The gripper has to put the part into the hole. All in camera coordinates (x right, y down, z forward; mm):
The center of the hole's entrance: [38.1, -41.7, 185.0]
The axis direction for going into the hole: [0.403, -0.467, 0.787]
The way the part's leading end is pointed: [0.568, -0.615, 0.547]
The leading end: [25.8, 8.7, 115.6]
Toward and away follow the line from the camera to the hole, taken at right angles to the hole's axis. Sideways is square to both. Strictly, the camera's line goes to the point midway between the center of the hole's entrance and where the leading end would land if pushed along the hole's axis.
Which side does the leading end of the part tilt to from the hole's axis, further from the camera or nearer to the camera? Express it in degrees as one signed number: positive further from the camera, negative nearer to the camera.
-18
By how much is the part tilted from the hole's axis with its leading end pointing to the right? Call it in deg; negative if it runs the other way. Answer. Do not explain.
5
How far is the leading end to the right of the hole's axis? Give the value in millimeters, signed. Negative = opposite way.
24.4
